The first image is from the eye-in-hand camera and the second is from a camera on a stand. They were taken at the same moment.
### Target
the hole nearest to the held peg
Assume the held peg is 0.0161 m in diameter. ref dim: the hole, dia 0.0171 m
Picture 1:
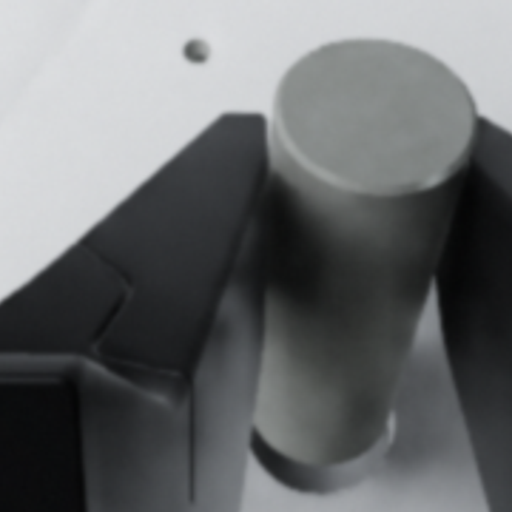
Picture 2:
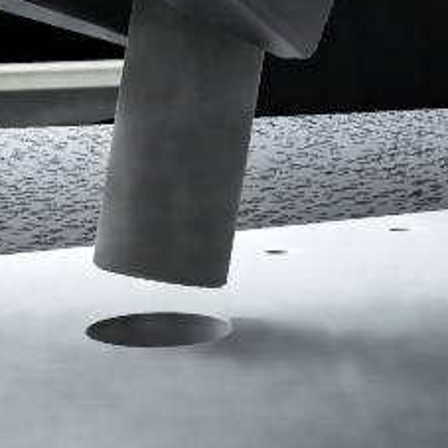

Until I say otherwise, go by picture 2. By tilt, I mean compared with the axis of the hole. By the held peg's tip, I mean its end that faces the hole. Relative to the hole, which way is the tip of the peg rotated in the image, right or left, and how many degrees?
Left, 11 degrees
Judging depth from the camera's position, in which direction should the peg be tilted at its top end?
Toward the camera's position
